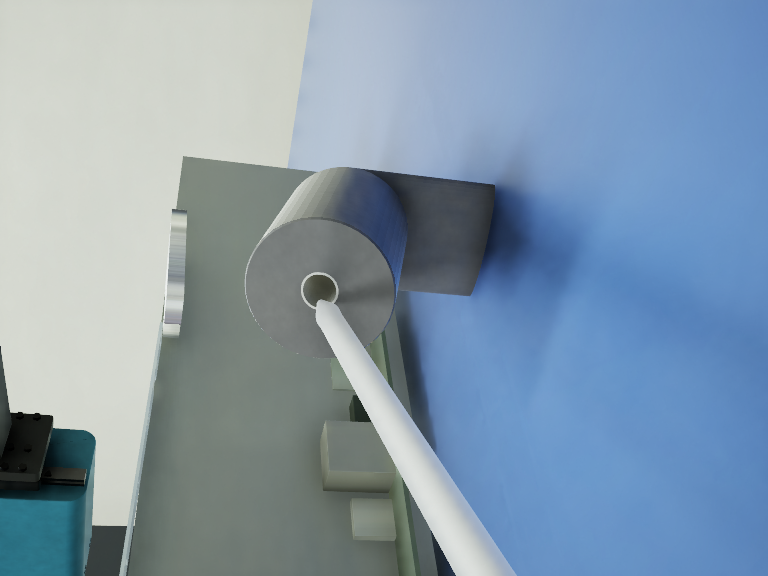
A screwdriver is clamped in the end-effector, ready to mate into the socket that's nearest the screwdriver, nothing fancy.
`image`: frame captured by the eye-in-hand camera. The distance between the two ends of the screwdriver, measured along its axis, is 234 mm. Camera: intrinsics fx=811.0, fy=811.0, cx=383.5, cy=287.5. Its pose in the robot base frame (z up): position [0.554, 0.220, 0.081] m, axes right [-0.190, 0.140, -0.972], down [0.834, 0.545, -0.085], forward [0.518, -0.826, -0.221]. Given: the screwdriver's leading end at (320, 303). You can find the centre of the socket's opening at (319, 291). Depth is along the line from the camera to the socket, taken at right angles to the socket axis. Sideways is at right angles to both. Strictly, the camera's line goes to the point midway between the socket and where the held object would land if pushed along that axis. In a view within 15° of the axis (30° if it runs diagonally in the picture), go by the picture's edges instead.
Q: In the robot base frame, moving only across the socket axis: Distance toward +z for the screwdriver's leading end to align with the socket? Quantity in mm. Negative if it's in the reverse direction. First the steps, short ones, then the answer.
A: Move to the right ≈ -1.4 mm, along [0.17, 0.28, -0.95]
Move further from the camera ≈ -1.7 mm, along [0.98, 0.09, 0.20]
z: -1.4 × -0.95 + -1.7 × 0.2 = 1.0 mm
Answer: +1.0

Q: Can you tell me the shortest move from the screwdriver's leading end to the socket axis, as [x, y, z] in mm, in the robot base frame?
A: [-1.9, -0.5, 1.0]

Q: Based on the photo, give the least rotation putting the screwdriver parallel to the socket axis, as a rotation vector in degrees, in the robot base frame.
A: [15, 5, -10]

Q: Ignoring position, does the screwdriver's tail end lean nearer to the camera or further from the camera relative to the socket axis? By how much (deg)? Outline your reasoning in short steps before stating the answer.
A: Leading end at (320, 303)
50 mm back along its center line: (361, 380)
If it were straight, that would be at (276, 415)
The difference has a component of 56.0 px nearer to the camera
At about 4.89 px/mm, that's 56.0 / 4.89 = 11.5 mm
Its tail end leans asin(11.5 / 50) = 13° that way, so its leading end points further from the camera
Answer: Nearer, 13°

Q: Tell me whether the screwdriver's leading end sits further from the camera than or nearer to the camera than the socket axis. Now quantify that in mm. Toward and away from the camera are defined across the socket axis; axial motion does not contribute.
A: Further, 1.7 mm

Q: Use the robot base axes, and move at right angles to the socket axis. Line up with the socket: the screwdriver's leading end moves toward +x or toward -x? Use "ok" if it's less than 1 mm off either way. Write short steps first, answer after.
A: Move to the right ≈ -1.4 mm, along [0.17, 0.28, -0.95]
Move further from the camera ≈ -1.7 mm, along [0.98, 0.09, 0.20]
x: -1.4 × 0.17 + -1.7 × 0.98 = -1.9 mm
Answer: -x

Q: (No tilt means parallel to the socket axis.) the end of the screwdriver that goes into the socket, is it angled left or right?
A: left

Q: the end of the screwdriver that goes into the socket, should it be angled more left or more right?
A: right

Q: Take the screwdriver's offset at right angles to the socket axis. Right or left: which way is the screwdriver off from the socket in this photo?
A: It's off to the right.
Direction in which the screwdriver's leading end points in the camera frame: [-0.22, -0.25, 0.94]
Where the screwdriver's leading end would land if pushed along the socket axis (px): (322, 299)
